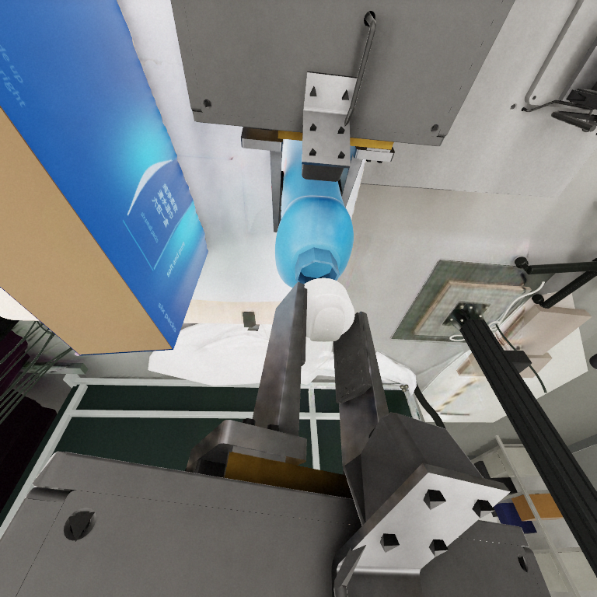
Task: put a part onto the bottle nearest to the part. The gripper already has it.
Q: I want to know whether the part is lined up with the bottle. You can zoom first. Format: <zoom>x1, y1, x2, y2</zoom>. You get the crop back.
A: <zoom>230, 220, 380, 370</zoom>
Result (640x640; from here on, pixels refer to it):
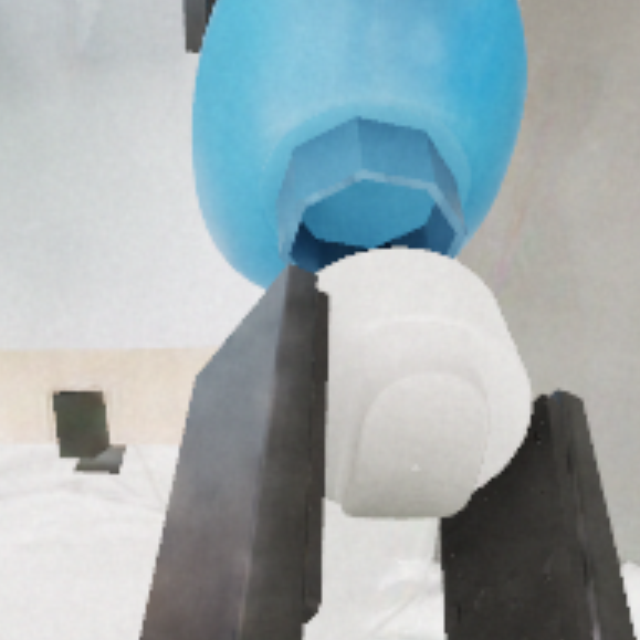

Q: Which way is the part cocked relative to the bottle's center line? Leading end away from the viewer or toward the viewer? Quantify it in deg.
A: 10° away

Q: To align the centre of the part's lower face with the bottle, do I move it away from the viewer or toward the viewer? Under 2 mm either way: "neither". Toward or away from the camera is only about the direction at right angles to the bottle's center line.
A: toward

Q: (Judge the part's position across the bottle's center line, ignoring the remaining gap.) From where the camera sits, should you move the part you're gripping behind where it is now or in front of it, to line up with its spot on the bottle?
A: In front

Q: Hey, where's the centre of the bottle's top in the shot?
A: [371, 244]

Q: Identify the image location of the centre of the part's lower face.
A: [387, 347]

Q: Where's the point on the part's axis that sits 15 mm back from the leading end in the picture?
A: [403, 417]

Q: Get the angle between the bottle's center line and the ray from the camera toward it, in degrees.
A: 42

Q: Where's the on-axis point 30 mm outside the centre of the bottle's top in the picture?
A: [391, 405]

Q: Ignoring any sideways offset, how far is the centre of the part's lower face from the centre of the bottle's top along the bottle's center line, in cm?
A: 1.48 cm

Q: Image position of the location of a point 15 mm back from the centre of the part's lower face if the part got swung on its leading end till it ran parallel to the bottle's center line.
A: [398, 432]

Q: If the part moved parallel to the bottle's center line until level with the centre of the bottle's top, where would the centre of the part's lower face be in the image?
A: [378, 273]
